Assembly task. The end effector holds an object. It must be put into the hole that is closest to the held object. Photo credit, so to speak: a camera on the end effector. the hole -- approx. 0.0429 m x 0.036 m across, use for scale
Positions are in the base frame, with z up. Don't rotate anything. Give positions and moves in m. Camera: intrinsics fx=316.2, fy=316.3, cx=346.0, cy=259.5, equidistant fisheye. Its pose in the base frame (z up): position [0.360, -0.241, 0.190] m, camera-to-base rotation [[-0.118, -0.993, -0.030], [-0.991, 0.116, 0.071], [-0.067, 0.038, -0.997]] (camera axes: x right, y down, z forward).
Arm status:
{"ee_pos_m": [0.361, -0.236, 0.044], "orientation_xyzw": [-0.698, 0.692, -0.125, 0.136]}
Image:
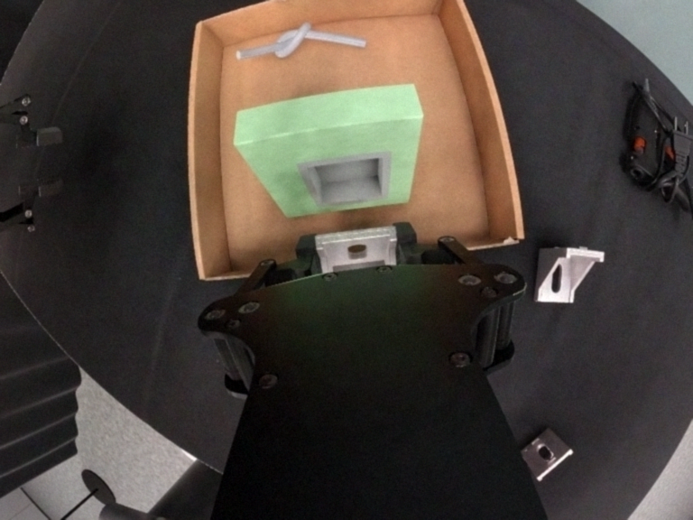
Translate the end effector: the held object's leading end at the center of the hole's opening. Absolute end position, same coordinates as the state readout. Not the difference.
[0.393, -0.236, 0.035]

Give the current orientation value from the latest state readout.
[-0.698, 0.692, -0.125, 0.136]

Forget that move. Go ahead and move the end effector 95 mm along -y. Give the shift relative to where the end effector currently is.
[0.000, -0.095, 0.000]
